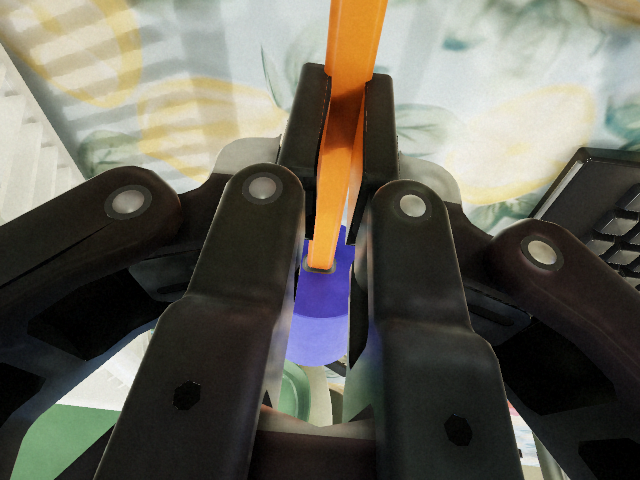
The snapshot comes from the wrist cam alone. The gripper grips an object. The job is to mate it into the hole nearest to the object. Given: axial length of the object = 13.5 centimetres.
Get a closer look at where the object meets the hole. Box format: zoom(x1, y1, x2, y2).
zoom(260, 180, 380, 300)
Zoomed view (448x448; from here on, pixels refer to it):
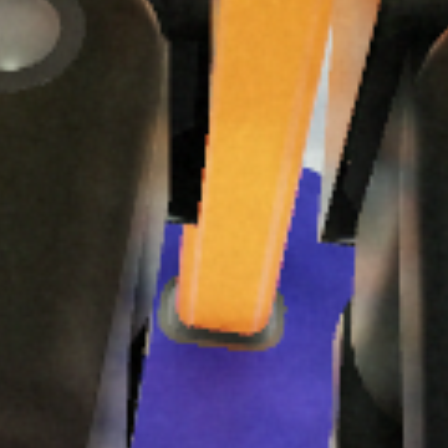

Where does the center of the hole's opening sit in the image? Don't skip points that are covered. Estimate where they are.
(222,311)

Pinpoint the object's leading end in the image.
(222,312)

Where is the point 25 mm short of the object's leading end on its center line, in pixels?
(241,187)

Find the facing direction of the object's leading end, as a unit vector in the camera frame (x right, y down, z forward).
[-0.08, 0.57, 0.82]

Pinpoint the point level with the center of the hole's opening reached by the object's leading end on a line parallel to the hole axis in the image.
(221,321)

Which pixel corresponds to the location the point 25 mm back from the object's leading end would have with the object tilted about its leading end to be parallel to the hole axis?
(240,171)

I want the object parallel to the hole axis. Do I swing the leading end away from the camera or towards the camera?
Towards

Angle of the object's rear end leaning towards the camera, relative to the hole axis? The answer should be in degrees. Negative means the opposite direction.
5

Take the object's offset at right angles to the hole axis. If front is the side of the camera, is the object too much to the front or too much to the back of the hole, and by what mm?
Too much to the front, 1.5 mm.
